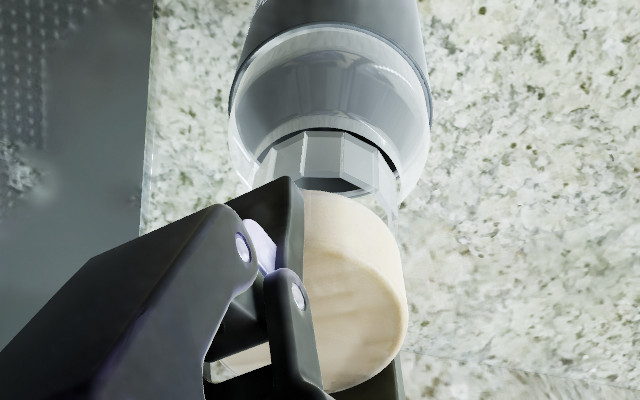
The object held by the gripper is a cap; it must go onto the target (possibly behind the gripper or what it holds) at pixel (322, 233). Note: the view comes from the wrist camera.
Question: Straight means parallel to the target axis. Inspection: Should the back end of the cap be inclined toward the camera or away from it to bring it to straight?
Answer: The back end should be inclined 2° away from the camera.
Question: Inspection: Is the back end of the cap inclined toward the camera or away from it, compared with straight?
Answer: The back end is inclined 2° toward the camera.
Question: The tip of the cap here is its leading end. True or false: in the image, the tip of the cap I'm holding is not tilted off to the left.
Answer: False
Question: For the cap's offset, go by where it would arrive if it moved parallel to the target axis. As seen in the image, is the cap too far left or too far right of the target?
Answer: Too far left
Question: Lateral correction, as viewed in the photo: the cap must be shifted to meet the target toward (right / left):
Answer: Right
